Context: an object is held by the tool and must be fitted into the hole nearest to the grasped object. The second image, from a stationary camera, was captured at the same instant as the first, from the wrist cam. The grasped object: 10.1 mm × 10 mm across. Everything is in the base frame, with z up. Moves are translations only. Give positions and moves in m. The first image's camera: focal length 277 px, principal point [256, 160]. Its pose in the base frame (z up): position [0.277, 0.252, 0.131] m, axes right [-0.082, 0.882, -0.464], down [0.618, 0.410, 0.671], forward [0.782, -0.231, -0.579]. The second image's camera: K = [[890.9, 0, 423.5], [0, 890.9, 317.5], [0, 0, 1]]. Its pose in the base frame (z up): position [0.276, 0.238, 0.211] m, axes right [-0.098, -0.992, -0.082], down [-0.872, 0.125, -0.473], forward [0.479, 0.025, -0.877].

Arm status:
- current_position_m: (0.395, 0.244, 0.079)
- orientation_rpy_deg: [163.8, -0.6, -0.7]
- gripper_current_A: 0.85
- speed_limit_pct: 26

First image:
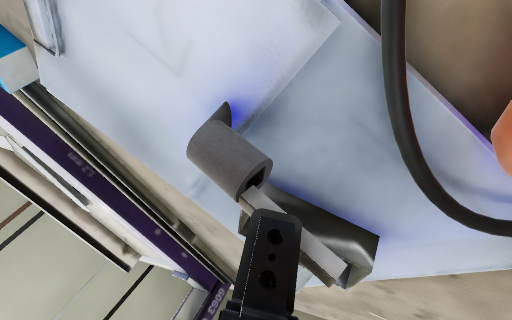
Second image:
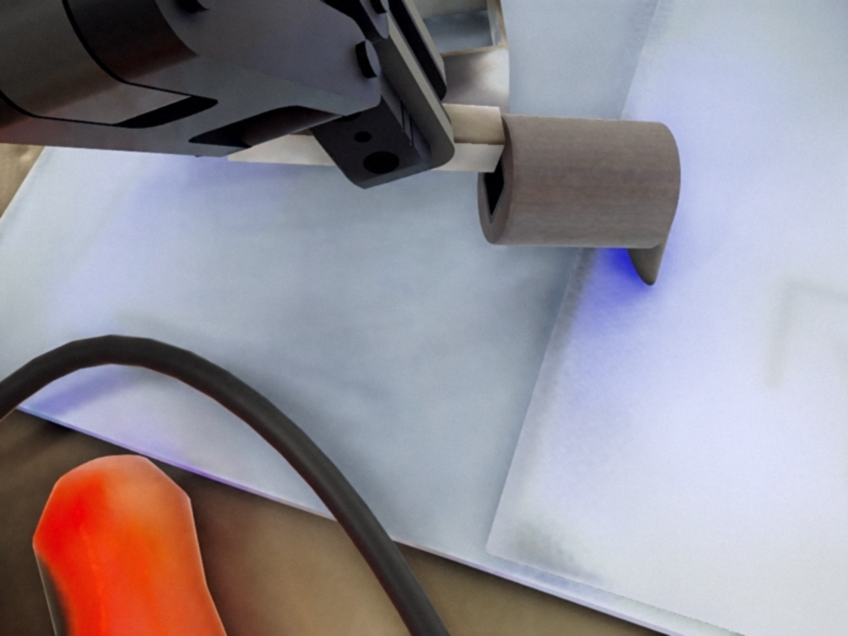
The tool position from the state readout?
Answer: (0.395, 0.244, 0.079)
